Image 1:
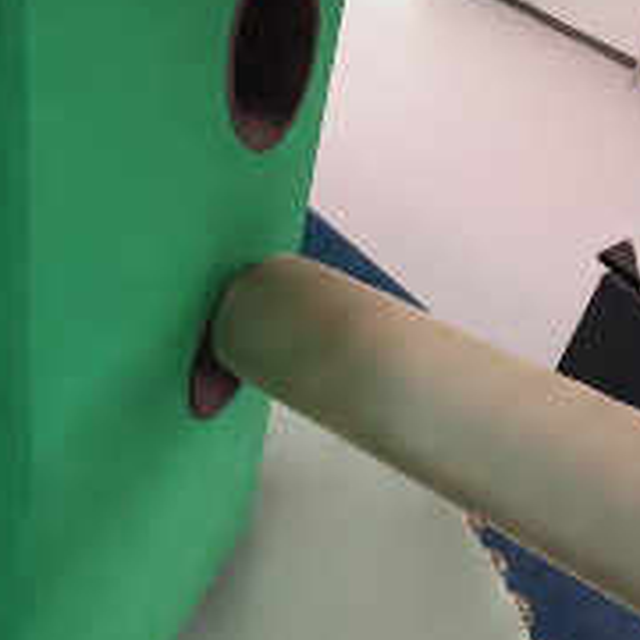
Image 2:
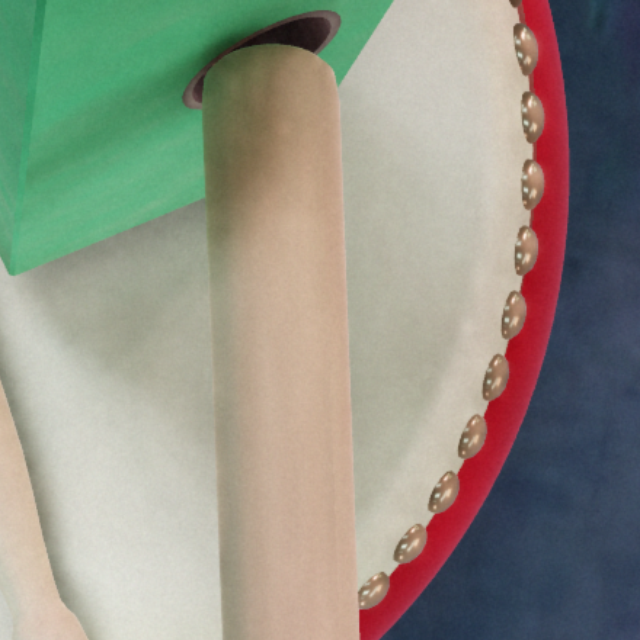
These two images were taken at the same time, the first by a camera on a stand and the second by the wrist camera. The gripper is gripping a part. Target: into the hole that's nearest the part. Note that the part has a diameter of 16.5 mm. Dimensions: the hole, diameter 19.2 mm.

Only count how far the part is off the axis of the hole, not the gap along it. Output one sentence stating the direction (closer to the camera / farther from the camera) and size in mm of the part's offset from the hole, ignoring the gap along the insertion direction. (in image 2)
The part is 7.1 mm closer to the camera.

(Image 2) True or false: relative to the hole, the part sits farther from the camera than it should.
False

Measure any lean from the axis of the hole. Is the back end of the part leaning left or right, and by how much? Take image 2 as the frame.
Left, 21°

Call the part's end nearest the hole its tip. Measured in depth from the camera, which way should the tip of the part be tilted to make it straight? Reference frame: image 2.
Toward the camera
